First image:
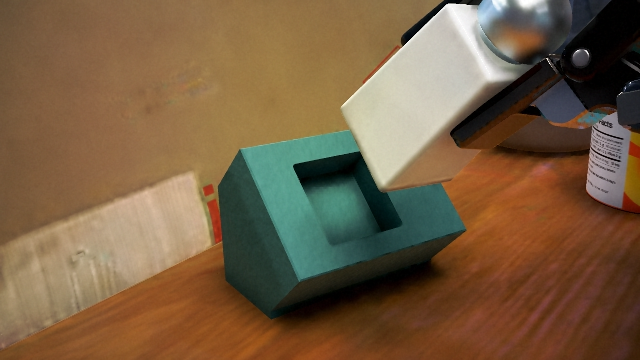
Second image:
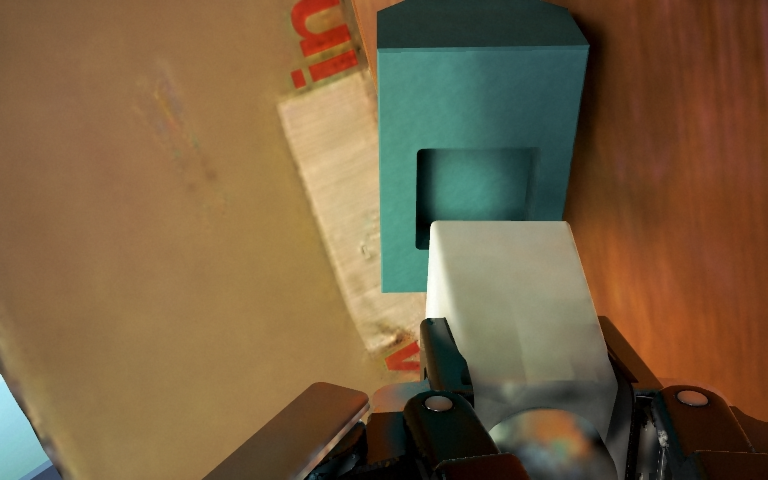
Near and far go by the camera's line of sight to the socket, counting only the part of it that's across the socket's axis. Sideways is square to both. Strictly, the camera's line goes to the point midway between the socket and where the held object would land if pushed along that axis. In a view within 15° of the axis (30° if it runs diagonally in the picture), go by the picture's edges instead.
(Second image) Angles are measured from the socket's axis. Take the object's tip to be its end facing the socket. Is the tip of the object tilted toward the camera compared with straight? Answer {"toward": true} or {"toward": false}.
{"toward": false}
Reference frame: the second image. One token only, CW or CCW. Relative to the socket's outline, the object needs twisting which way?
CCW
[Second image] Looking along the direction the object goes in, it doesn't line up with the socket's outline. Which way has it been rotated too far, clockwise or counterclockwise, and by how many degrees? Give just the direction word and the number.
clockwise 2
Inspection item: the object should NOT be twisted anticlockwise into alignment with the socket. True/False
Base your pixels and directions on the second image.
False
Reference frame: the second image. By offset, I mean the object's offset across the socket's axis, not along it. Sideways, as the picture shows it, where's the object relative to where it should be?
Too far right
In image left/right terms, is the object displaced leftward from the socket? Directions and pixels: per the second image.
No
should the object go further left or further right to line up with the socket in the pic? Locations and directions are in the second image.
further left
